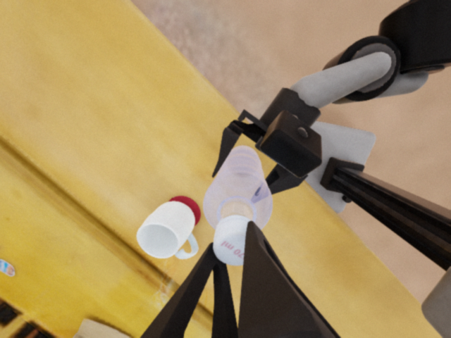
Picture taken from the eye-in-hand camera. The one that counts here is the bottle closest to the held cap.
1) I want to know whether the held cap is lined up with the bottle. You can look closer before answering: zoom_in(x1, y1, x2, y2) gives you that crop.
zoom_in(180, 180, 280, 280)
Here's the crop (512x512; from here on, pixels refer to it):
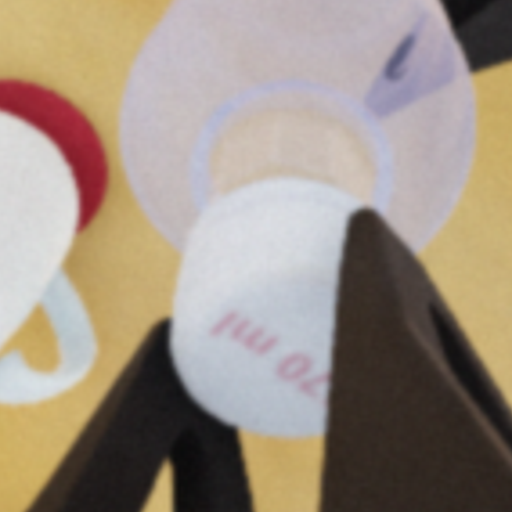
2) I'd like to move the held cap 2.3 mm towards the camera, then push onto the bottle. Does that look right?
Not yet. Tilt the held cap's rear end 6 degrees left and 6 degrees towards the camera, pivoting on its leading end. Then make that move, and slide it straight on.
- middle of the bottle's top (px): [285, 232]
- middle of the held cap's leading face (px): [287, 260]
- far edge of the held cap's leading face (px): [278, 337]
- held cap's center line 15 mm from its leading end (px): [290, 338]
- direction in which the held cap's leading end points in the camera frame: [0.03, -0.38, 0.92]
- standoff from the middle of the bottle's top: 3.6 mm
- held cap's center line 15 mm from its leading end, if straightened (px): [280, 328]
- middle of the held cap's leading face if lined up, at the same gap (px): [284, 246]
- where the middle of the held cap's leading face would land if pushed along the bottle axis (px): [288, 245]
